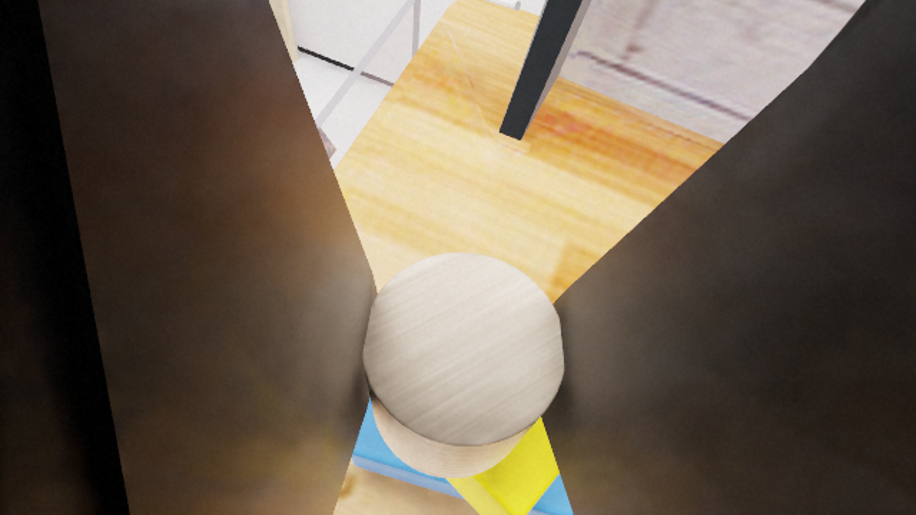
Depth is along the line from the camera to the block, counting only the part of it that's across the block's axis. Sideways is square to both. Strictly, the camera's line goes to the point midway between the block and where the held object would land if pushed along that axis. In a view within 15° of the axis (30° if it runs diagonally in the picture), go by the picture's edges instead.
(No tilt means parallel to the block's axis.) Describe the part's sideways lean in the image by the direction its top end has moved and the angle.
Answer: Left, 2°
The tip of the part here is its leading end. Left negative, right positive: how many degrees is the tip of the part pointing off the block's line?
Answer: 2°
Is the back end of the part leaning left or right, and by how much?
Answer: Left, 2°
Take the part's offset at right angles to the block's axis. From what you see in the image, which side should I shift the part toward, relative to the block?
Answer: The right
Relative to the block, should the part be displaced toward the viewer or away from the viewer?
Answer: Away from the viewer
